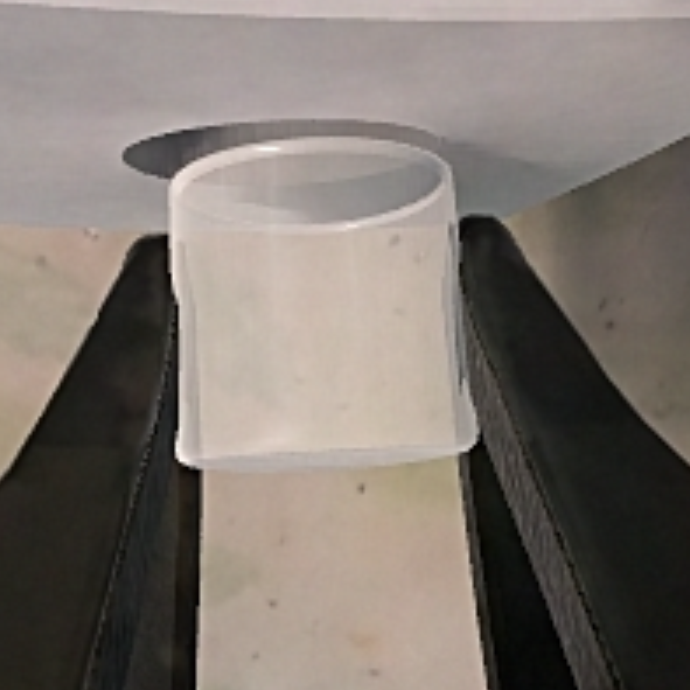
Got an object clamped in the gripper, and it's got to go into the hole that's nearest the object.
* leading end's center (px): (311, 186)
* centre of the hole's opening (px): (281, 157)
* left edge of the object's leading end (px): (170, 191)
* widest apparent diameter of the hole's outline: 319 px
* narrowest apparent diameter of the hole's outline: 65 px
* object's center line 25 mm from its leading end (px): (327, 457)
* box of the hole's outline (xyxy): [121, 119, 440, 185]
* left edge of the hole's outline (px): (123, 161)
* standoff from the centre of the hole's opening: 2 mm
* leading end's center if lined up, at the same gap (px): (282, 183)
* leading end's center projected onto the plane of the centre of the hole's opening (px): (309, 161)
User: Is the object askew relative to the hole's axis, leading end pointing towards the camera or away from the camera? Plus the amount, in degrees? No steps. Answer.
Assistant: away, 8.7 degrees
